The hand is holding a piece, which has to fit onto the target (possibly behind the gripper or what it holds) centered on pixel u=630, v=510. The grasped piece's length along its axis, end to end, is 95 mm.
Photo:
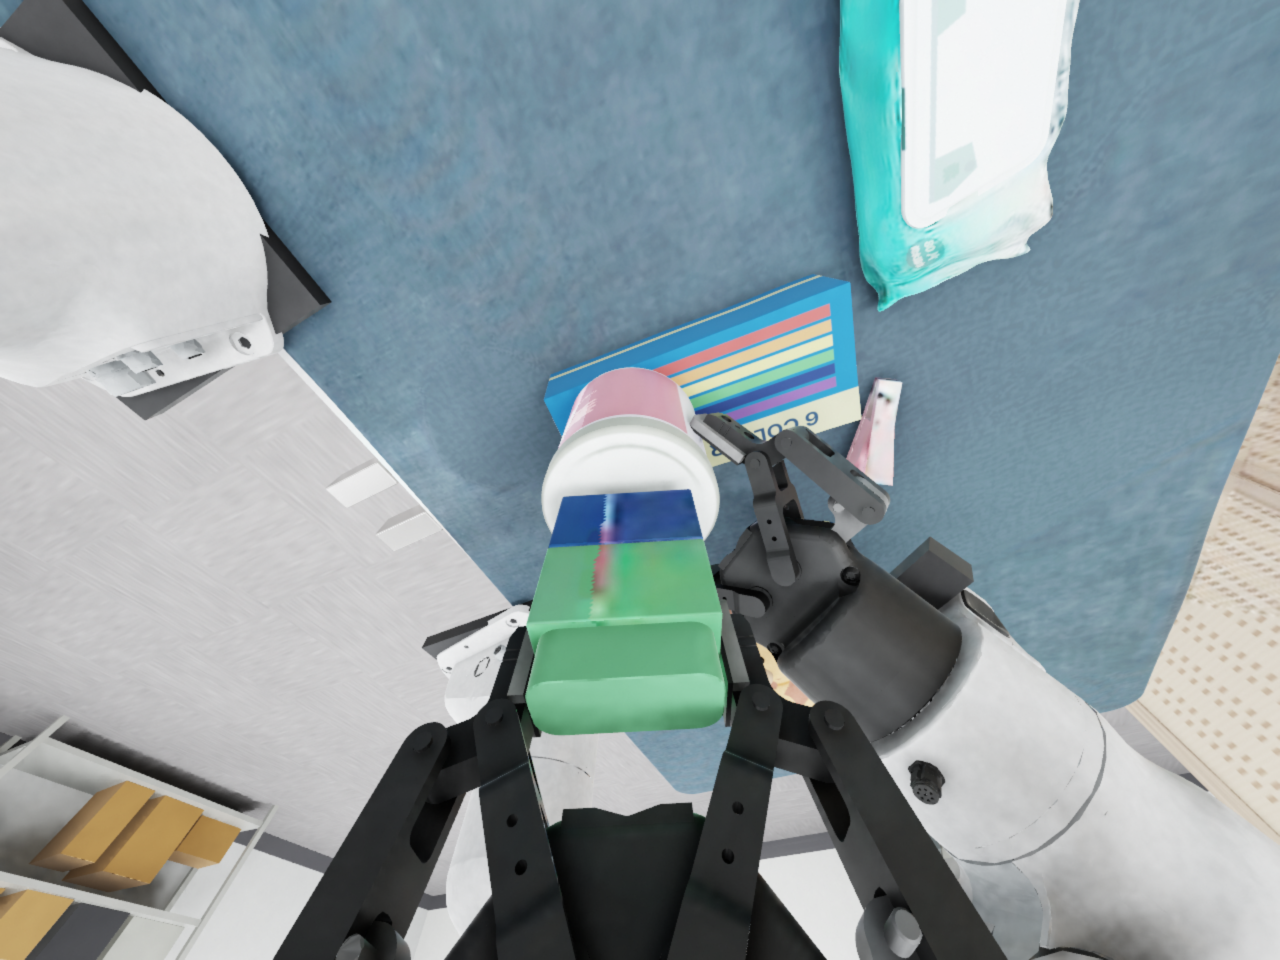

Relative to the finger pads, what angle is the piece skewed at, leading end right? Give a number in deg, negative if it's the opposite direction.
0.2
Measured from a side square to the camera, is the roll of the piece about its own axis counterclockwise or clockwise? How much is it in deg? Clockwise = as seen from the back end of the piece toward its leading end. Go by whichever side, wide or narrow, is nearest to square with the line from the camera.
4.1 degrees counterclockwise
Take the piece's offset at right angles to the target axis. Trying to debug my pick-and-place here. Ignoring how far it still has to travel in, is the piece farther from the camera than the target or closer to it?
Farther
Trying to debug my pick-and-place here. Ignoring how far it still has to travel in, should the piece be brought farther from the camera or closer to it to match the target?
Closer
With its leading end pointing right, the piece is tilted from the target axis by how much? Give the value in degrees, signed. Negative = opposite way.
-1.0
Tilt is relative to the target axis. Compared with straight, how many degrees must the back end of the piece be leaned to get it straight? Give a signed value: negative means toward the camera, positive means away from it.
+3.4°
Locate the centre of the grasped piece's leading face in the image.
[630, 543]
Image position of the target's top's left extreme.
[541, 507]
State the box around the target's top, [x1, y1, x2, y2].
[542, 430, 718, 573]
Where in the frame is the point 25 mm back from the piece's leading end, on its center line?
[630, 577]
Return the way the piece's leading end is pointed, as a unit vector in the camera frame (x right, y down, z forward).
[-0.02, -0.49, 0.87]
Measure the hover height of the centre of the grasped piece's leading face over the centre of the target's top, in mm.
15.5
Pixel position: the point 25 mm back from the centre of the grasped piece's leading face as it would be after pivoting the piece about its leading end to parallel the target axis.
[629, 579]
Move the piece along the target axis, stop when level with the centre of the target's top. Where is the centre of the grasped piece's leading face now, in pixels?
[631, 524]
